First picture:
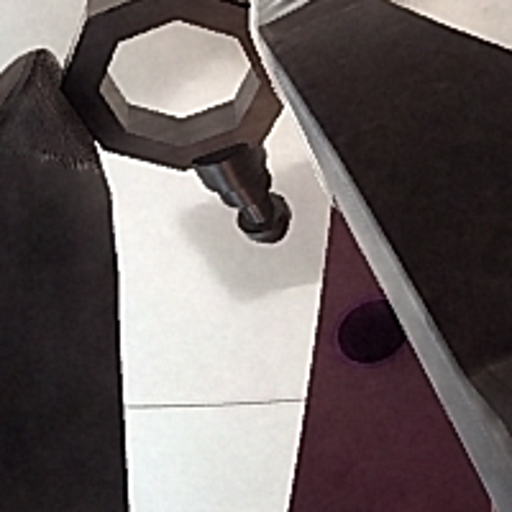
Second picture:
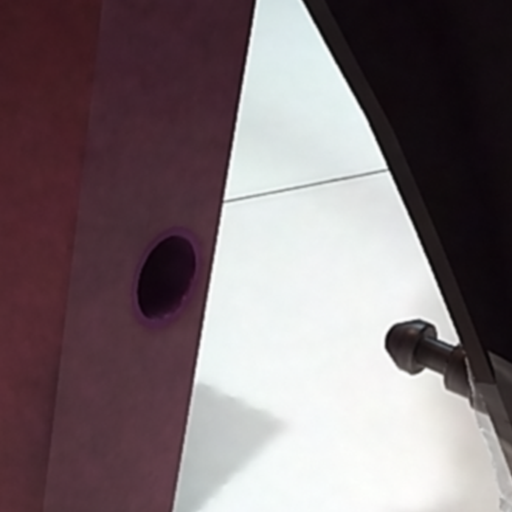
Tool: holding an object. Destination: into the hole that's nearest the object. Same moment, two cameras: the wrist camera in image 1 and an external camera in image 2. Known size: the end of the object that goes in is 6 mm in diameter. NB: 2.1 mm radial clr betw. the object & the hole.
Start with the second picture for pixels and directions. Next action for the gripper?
Shift the object 0.35 cm down in the image and 0.25 cm toward the camera. Then push it straight in.
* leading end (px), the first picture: (274, 234)
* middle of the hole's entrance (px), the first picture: (373, 330)
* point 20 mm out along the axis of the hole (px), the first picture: (327, 250)
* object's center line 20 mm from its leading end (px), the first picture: (204, 115)
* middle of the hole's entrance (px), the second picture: (167, 278)
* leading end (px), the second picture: (390, 336)
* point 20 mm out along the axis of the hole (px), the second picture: (311, 338)
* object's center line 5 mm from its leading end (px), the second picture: (429, 352)
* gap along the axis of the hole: 2.75 cm
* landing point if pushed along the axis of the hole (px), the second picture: (189, 254)
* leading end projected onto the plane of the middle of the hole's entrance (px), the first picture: (346, 348)
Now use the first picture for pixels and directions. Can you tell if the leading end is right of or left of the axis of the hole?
left
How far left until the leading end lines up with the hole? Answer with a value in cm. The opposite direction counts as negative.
-0.43
